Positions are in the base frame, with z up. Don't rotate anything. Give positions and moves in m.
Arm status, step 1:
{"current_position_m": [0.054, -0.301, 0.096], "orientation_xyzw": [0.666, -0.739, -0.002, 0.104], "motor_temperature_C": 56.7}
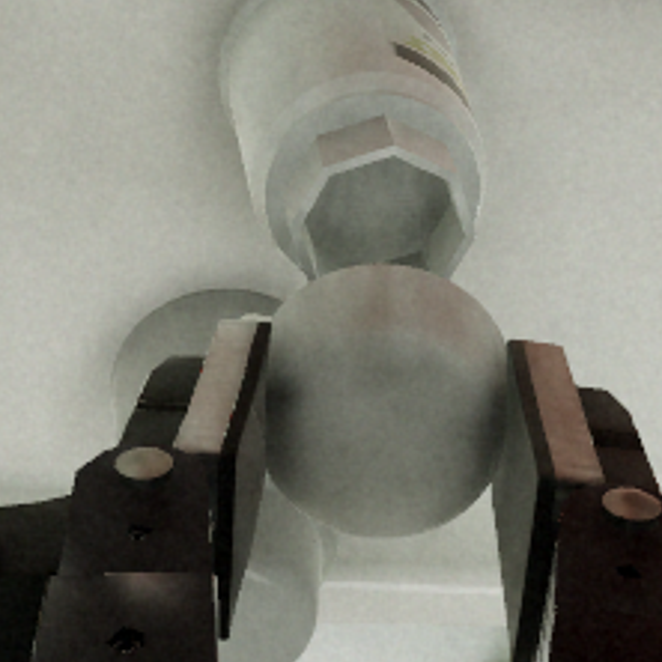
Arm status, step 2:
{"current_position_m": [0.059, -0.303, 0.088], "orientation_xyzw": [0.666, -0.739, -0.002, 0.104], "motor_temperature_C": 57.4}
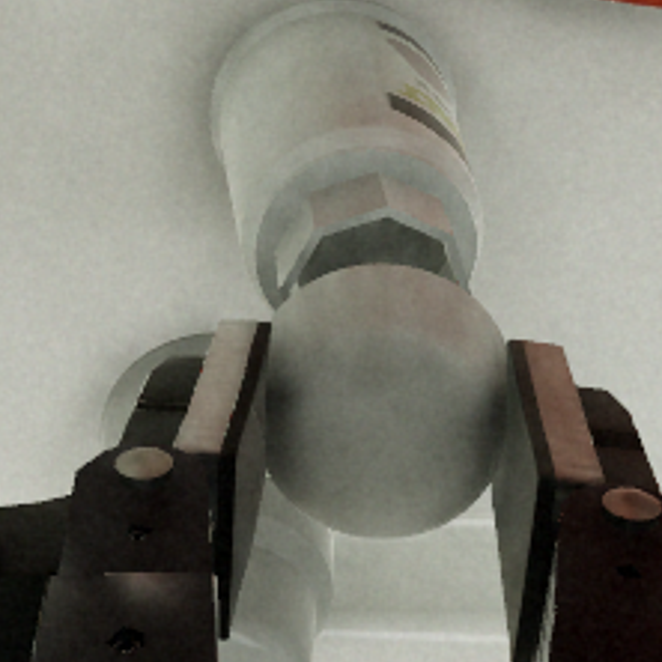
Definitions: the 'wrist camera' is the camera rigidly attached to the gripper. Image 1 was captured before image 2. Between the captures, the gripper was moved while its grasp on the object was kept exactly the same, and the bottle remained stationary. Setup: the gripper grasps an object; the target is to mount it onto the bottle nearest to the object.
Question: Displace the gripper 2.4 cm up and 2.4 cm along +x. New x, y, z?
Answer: [0.083, -0.303, 0.112]
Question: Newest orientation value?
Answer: [0.666, -0.739, -0.002, 0.104]
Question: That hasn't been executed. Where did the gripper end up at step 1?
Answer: [0.054, -0.301, 0.096]
